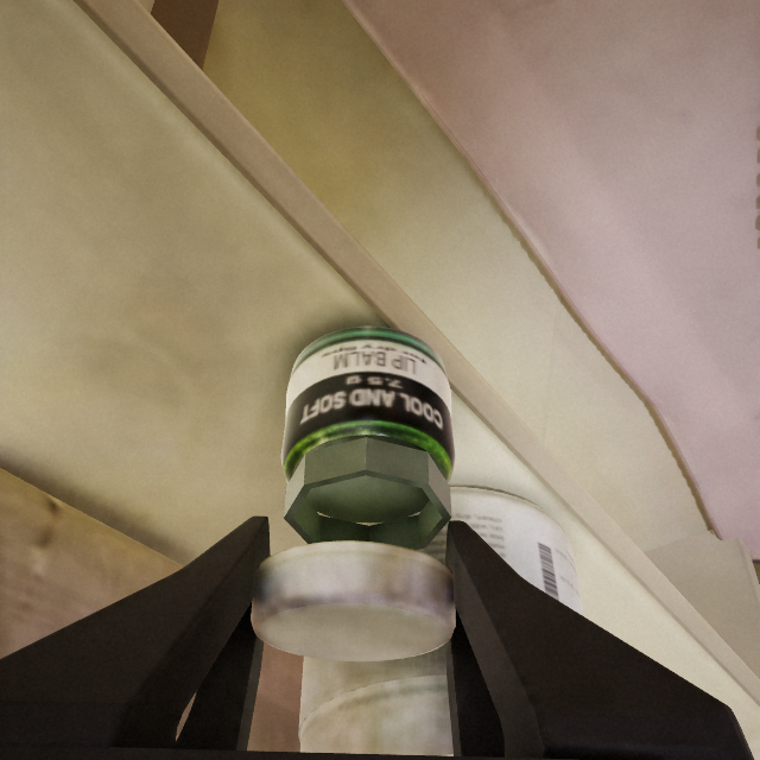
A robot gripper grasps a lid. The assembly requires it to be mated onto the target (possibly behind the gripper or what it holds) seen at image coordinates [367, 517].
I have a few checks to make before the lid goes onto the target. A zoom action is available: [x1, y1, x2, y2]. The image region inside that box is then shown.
[180, 380, 530, 730]
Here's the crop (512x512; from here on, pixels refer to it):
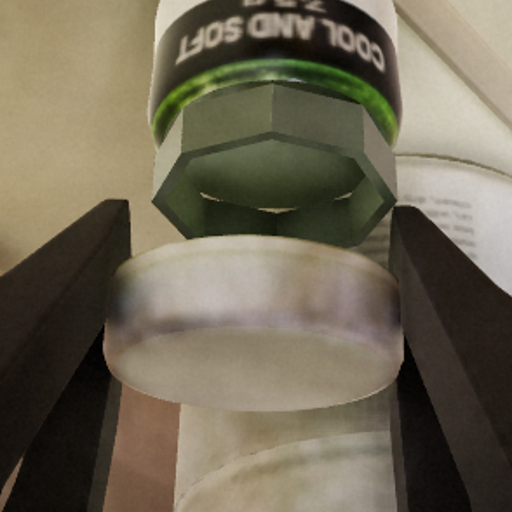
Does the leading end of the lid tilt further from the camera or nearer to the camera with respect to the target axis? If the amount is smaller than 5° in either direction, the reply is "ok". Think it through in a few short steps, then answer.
If it were straight, the lid would be seen about 62° from end-on
It's seen about 69° from end-on
Its rear end leans 69 - 62 = 7° further from the camera, so its leading end points nearer to the camera
So: Nearer
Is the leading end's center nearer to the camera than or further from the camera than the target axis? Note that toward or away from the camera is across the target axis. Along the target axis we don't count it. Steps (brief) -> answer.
Leading end at [255, 291], target at [274, 201]
Gap along the axis ≈ 8.1 mm
Pushed straight on, it lands at [256, 227]
Its miss has a component of 26.3 px further from the camera
Scale that way ≈ 4.63 px/mm
Offset = 26.3 / 4.63 = 5.7 mm
So: Further
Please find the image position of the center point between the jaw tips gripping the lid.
[260, 248]
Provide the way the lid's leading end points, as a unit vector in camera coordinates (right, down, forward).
[0.02, -0.84, 0.54]
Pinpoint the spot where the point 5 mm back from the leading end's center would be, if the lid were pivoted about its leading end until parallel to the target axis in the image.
[254, 332]
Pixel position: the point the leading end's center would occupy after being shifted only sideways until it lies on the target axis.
[273, 265]
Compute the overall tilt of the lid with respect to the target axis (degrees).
7°
